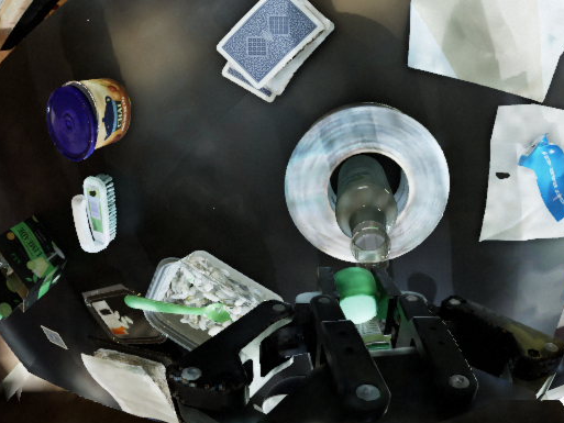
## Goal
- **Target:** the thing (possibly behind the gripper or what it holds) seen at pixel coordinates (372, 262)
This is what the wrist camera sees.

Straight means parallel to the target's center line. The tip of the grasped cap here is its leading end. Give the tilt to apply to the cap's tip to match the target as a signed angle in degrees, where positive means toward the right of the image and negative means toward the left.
+8°

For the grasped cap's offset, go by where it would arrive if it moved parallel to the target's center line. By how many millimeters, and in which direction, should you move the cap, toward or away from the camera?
3.5 mm toward the camera

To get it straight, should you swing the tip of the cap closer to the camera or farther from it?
farther

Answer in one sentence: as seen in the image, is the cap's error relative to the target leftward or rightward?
Its error is leftward.

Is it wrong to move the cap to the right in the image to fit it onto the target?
No

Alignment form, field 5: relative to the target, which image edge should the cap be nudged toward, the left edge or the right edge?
Right edge
